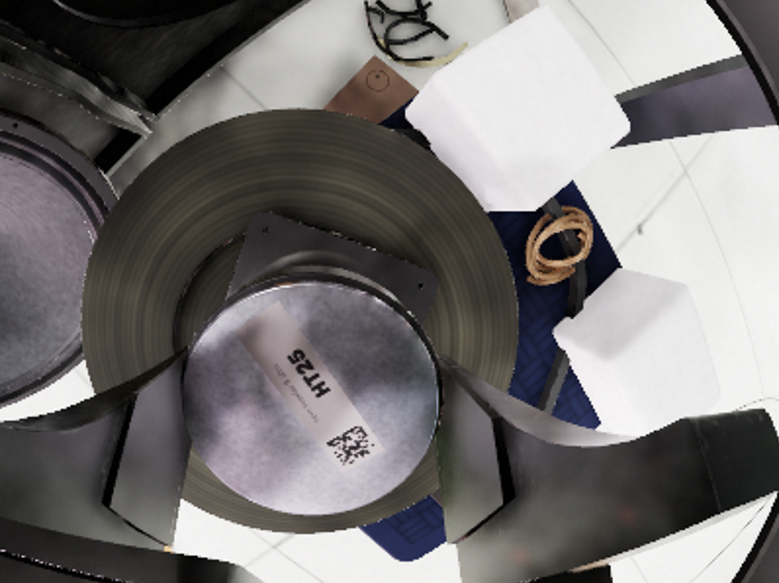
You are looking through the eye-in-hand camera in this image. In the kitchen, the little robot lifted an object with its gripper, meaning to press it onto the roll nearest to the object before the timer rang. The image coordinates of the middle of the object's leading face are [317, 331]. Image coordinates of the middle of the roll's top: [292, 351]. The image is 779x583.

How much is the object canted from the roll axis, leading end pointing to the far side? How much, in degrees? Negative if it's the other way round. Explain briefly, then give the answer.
Leading end at [317, 331]
50 mm back along its center line: [313, 368]
If it were straight, that would be at [314, 365]
The difference has a component of 2.9 px to the far side
At about 2.57 px/mm, that's 2.9 / 2.57 = 1.1 mm
Its rear end leans asin(1.1 / 50) = 1° that way, so its leading end points to the near side
Answer: -1
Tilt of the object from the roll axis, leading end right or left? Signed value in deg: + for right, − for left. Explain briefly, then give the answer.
Leading end at [317, 331]
50 mm back along its center line: [313, 368]
If it were straight, that would be at [314, 365]
The difference has a component of 0.6 px left
At about 2.72 px/mm, that's 0.6 / 2.72 = 0.2 mm
Its rear end leans asin(0.2 / 50) = 0° that way
Answer: 0
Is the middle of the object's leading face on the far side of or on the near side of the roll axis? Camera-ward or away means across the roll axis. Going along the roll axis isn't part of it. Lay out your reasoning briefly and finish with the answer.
Leading end at [317, 331], roll at [292, 351]
Gap along the axis ≈ 1.3 mm
Pushed straight on, it lands at [317, 330]
Its miss has a component of 24.5 px to the near side
Scale that way ≈ 1.99 px/mm
Offset = 24.5 / 1.99 = 12.3 mm
Answer: near side
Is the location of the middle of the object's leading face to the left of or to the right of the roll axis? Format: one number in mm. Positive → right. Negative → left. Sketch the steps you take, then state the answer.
Leading end at [317, 331], roll at [292, 351]
Gap along the axis ≈ 1.3 mm
Pushed straight on, it lands at [317, 330]
Its miss has a component of 21.3 px right
Scale that way ≈ 2.07 px/mm
Offset = 21.3 / 2.07 = 10.3 mm
Answer: 10.3
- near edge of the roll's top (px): [332, 110]
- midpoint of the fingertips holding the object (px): [312, 349]
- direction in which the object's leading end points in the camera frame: [0.03, -0.28, 0.96]
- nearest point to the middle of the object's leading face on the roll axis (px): [292, 351]
